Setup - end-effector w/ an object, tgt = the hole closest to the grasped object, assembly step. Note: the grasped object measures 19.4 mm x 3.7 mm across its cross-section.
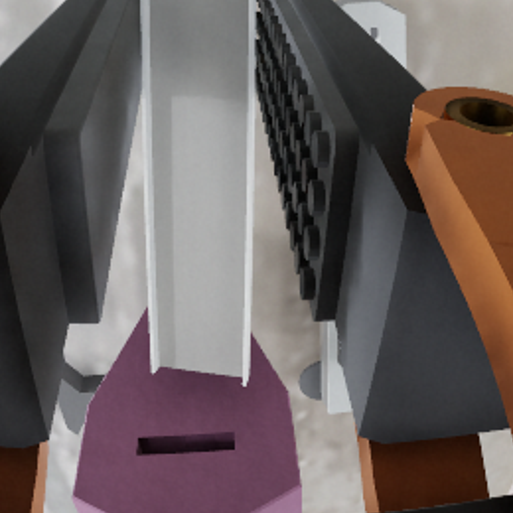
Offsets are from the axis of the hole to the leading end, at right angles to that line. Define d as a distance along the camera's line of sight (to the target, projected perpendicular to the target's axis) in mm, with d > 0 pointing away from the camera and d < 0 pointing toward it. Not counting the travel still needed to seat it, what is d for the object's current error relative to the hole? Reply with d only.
5
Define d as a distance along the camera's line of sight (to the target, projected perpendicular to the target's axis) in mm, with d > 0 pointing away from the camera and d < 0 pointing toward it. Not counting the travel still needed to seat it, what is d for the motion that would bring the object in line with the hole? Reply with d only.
-5
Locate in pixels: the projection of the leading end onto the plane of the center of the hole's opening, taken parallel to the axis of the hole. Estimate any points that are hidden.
(207, 424)
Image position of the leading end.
(200, 374)
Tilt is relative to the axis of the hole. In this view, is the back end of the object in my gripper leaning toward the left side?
No
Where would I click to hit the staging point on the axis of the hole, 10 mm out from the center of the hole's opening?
(179, 413)
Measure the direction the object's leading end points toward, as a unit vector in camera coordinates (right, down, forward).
[0.00, 0.96, 0.26]
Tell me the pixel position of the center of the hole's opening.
(185, 443)
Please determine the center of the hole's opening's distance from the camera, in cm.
14.4 cm
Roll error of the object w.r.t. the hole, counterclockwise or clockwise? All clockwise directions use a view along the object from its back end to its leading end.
clockwise
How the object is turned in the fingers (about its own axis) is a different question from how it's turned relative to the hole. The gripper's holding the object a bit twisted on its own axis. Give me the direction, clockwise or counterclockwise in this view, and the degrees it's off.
Clockwise, 14.8°
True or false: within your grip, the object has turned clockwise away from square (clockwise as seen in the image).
True
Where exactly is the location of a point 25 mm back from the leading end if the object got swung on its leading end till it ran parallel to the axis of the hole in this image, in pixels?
(185, 277)
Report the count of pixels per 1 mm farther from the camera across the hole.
3.5
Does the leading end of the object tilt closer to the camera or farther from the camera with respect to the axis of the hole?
closer
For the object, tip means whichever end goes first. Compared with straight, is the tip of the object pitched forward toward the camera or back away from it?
The tip is pitched forward toward the camera.
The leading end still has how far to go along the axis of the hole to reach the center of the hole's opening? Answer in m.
0.016 m
